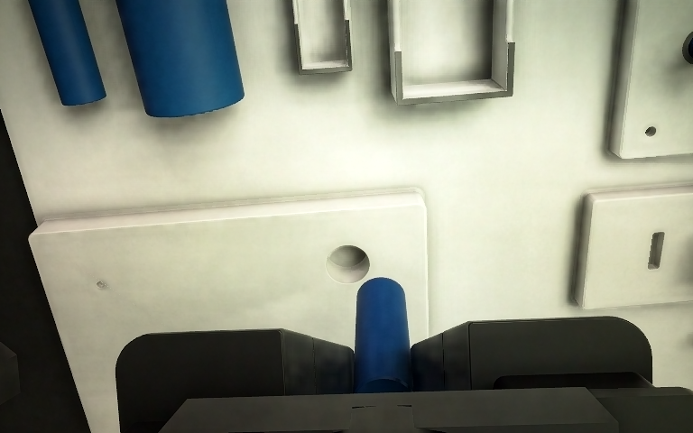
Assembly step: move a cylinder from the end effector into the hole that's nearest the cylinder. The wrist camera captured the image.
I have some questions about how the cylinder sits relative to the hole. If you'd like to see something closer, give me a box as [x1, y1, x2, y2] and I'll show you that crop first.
[250, 180, 490, 420]
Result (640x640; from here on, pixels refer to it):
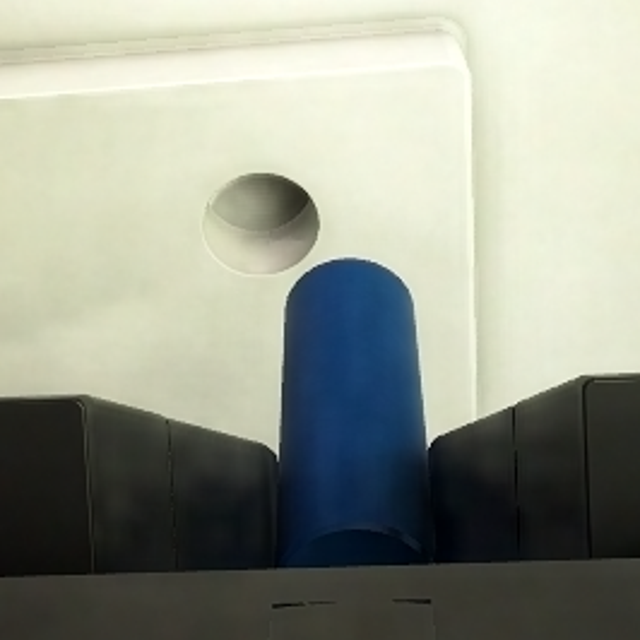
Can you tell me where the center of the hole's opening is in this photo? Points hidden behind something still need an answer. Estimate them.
(260, 225)
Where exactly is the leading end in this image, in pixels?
(349, 311)
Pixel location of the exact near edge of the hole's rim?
(254, 174)
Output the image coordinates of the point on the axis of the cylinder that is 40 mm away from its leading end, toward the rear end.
(355, 528)
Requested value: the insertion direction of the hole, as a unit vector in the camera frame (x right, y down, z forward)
[-0.03, -0.41, 0.91]
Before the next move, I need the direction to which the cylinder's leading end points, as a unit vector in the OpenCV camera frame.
[0.04, -0.43, 0.90]
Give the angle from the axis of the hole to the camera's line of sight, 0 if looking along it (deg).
29°
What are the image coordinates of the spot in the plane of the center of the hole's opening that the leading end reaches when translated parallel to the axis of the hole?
(331, 188)
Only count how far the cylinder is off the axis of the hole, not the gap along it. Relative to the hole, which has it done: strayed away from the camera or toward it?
toward
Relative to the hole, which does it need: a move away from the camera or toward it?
away
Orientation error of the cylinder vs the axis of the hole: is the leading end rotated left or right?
right
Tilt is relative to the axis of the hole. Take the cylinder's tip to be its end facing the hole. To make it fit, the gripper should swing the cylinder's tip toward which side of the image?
Left
